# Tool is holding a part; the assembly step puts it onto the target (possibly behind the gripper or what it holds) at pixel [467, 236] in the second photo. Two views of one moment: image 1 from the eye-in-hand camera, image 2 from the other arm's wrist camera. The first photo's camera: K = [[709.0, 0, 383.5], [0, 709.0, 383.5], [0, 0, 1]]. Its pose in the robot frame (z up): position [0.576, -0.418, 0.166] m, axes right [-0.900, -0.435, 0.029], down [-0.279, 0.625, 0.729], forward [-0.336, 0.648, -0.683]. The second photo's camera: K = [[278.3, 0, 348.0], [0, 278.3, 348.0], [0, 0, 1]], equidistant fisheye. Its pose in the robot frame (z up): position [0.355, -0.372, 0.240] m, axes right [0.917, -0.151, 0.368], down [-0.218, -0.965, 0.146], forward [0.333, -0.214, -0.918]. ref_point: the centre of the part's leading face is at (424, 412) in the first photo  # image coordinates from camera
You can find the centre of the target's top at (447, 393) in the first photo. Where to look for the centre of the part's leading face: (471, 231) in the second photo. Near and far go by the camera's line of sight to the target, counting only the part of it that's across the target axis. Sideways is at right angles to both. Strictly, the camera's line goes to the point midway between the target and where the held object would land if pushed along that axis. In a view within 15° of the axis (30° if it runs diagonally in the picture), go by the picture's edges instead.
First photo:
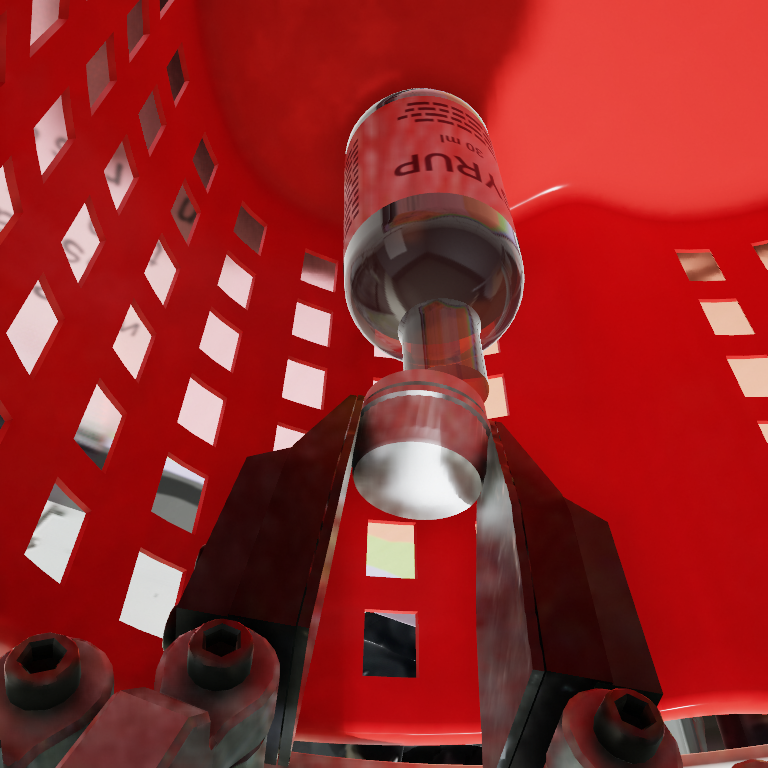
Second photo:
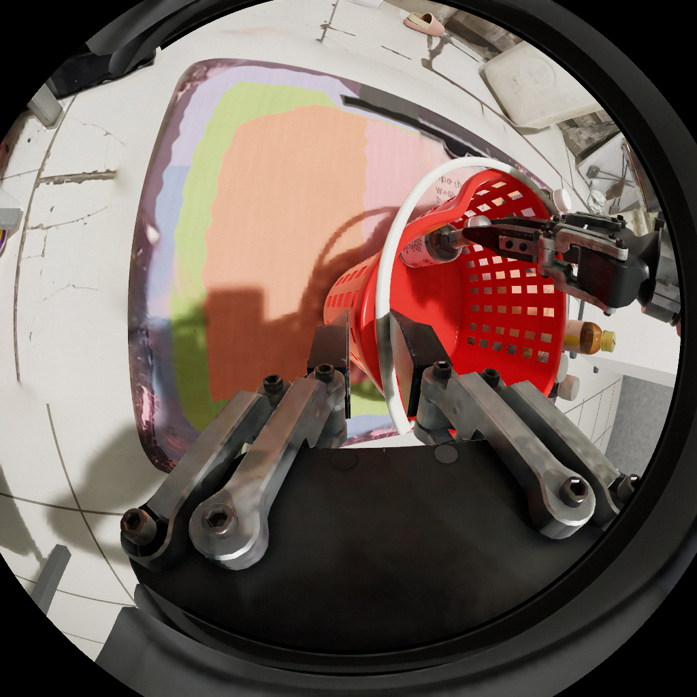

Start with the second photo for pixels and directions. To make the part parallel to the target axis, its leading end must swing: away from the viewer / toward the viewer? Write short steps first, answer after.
If it were straight, the part would be seen about 49° from end-on
It's seen about 57° from end-on
Its back end leans 57 - 49 = 8° away from the viewer, so its leading end points toward the viewer
So: away

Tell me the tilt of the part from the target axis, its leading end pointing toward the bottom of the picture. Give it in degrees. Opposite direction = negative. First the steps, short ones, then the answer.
Leading end at (471, 231)
10 mm back along its center line: (481, 229)
If it were straight, that would be at (480, 229)
The difference has a component of 0.2 px toward the top of the picture
At about 1.29 px/mm, that's 0.2 / 1.29 = 0.2 mm
Its back end leans asin(0.2 / 10) = 1° that way, so its leading end points toward the bottom of the picture
So: 1

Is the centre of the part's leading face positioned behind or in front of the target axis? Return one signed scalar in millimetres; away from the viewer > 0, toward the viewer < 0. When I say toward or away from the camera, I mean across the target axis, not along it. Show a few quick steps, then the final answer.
The second photo: leading end at (471, 231), target at (467, 236)
The first photo: leading end at (424, 412), target at (447, 393)
Let g be the gap along the axis, d the offset away from the second photo's camera, and s the offset downward in the second photo
s ≈ -3.0 mm
In the second photo it looks 4.0 mm out along the axis: 0.74 g + 0.67 d + 0.01 s = 4.0
In the first photo it looks 2.7 mm out along the axis: 0.74 g - 0.27 d - 0.61 s = 2.7
Solving: g = 2.4 mm, d = 3.4 mm
So: 3.4

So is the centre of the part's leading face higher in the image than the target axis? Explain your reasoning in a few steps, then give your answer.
Leading end at (471, 231), target at (467, 236)
Gap along the axis ≈ 2.4 mm
Pushed straight on, it lands at (469, 232)
Its miss has a component of 3.7 px toward the top of the picture
Scale that way ≈ 1.25 px/mm
Offset = 3.7 / 1.25 = 3.0 mm
So: yes
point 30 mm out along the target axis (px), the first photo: (466, 548)
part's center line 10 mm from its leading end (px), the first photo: (419, 457)
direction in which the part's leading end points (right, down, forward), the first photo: [0.11, -0.71, 0.70]
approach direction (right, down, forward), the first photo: [-0.03, -0.73, 0.68]
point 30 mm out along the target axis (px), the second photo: (496, 230)
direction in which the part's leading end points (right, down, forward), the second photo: [-0.48, -0.07, 0.87]
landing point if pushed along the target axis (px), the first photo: (423, 401)
